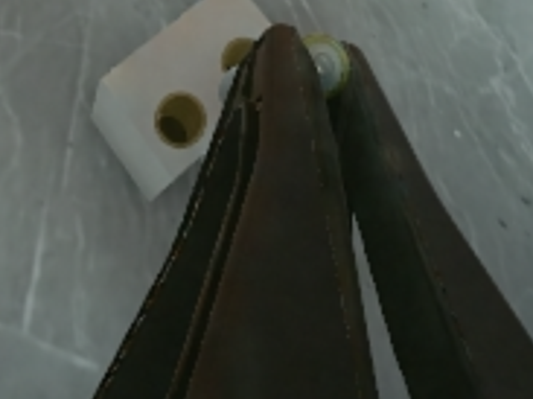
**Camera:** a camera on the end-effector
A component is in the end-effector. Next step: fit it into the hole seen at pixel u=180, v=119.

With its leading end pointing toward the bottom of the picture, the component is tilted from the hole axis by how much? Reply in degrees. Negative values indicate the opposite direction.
-6

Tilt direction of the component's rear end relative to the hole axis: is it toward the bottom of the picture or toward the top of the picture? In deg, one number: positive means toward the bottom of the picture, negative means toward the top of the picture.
6

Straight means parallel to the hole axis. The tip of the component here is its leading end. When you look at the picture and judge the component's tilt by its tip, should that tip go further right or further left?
The tip should go further right.

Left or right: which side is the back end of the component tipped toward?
Right

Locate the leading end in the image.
(240, 92)

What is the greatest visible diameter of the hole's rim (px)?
48 px

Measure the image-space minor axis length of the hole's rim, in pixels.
44 px

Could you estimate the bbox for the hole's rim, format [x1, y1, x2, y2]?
[158, 95, 202, 144]

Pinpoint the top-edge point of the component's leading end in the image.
(241, 67)

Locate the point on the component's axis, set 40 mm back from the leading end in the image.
(314, 68)

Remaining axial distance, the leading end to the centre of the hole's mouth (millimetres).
Unclear from nearly end-on: about 26 to 48 mm. A look from the side would help.

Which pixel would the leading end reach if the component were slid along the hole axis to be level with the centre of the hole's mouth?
(212, 122)

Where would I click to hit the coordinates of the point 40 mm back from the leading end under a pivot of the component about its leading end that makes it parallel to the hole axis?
(289, 40)

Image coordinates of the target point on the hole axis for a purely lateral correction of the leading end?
(203, 89)
